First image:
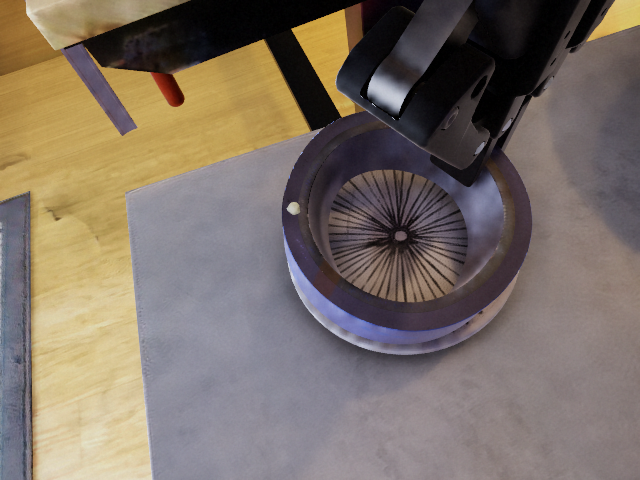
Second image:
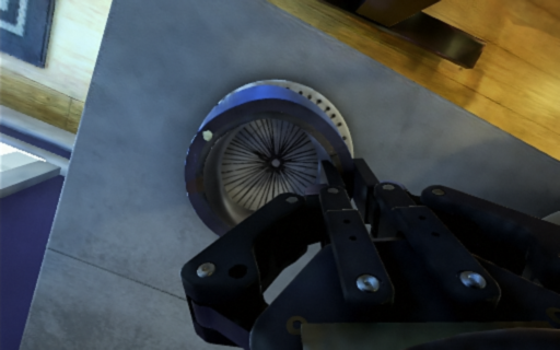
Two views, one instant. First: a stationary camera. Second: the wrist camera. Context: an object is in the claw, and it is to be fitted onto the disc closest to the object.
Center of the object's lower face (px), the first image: x=394, y=230
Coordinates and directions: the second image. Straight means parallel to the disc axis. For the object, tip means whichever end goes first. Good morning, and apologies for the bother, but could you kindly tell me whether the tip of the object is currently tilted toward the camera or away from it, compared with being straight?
Toward
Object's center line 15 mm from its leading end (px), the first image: x=398, y=215
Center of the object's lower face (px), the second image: x=270, y=165
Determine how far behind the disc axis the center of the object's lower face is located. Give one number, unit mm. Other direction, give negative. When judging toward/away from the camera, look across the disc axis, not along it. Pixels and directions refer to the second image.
0
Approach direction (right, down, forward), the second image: [0.00, -0.30, 0.95]
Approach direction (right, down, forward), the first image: [0.14, 0.48, 0.86]
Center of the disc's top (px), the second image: x=274, y=162
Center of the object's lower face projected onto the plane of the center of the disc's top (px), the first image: x=394, y=239
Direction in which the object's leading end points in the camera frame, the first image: [0.04, 0.37, 0.93]
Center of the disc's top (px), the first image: x=399, y=236
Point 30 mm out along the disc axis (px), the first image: x=400, y=199
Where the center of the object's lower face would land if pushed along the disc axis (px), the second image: x=270, y=161
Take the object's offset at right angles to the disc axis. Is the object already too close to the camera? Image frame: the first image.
Yes
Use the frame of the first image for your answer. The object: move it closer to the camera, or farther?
Farther
